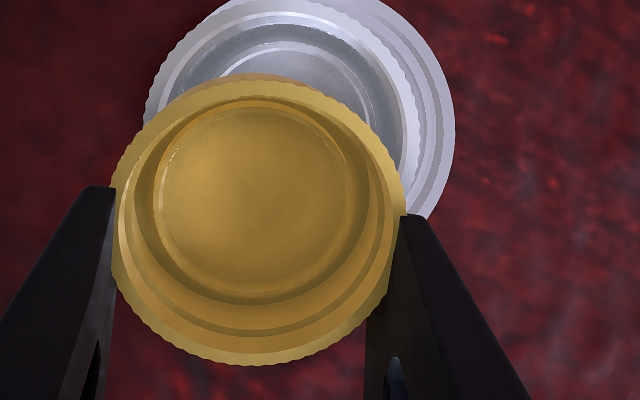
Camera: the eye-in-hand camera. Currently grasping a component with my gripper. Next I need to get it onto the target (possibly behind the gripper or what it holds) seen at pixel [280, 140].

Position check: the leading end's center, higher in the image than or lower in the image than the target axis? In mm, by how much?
6 mm lower
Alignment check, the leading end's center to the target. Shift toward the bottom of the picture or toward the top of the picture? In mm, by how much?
6 mm up
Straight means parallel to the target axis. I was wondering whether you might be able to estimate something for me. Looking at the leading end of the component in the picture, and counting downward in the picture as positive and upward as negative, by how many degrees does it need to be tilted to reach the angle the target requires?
+8°
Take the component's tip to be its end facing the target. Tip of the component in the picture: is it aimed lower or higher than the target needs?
higher
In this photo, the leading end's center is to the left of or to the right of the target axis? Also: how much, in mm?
3 mm left
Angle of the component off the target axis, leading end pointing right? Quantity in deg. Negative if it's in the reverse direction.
-7
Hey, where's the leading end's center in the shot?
(253, 194)
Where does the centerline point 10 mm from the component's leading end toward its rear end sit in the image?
(257, 222)
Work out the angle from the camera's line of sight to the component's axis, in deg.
17
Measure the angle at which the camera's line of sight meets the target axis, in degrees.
6
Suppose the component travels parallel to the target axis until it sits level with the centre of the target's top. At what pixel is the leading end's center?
(256, 189)
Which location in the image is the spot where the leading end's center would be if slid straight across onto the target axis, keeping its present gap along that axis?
(278, 144)
